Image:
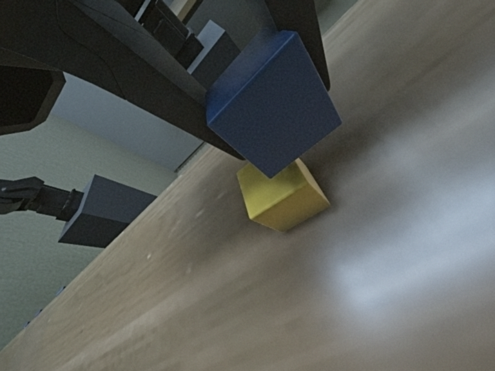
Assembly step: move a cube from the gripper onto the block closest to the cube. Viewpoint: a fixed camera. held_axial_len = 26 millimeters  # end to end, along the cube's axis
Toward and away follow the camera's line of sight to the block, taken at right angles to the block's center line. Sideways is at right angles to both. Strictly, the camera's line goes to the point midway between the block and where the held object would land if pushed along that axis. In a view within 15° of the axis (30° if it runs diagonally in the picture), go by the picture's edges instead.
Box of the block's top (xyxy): [235, 136, 308, 220]

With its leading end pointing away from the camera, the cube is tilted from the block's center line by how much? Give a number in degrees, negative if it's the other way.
-8
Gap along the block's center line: 11.6 mm
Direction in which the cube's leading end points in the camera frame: [0.65, 0.47, 0.60]
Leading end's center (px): (289, 135)
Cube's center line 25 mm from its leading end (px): (239, 73)
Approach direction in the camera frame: [0.62, 0.38, 0.69]

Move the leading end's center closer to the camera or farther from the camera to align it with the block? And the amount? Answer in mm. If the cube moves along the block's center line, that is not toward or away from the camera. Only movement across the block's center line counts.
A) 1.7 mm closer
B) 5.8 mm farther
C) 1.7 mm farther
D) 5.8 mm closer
B

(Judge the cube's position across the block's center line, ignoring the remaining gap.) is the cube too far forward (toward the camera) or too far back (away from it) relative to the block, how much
too far forward, 5.8 mm
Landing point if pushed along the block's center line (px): (303, 152)
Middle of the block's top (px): (265, 176)
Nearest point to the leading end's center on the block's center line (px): (248, 164)

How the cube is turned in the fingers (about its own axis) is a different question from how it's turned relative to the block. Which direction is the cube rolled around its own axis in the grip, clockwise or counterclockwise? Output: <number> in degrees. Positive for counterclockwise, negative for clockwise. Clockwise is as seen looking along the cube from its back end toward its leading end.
1

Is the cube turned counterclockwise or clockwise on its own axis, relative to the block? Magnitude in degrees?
Counterclockwise, 3 deg
